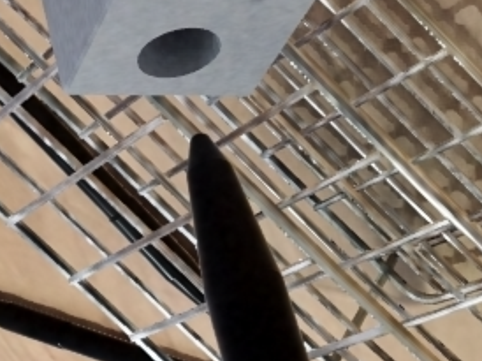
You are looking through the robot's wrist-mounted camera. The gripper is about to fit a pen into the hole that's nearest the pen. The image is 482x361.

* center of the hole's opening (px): [179, 53]
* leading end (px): [198, 136]
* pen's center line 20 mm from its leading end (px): [243, 291]
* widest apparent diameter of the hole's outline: 86 px
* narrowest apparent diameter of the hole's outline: 46 px
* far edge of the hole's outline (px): [185, 75]
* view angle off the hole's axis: 57°
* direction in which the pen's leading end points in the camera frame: [-0.26, -0.79, 0.56]
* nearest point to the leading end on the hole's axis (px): [199, 125]
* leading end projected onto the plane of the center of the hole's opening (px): [178, 65]
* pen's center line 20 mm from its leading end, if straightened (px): [244, 299]

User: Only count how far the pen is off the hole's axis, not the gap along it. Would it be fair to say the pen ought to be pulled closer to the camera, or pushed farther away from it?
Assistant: pulled

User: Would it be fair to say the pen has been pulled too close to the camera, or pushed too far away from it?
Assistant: pushed

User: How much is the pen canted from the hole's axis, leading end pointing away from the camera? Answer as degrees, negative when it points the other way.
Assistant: 5

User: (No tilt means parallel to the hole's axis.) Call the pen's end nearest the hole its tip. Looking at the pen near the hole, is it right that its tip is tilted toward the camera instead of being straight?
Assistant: No
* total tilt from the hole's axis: 5°
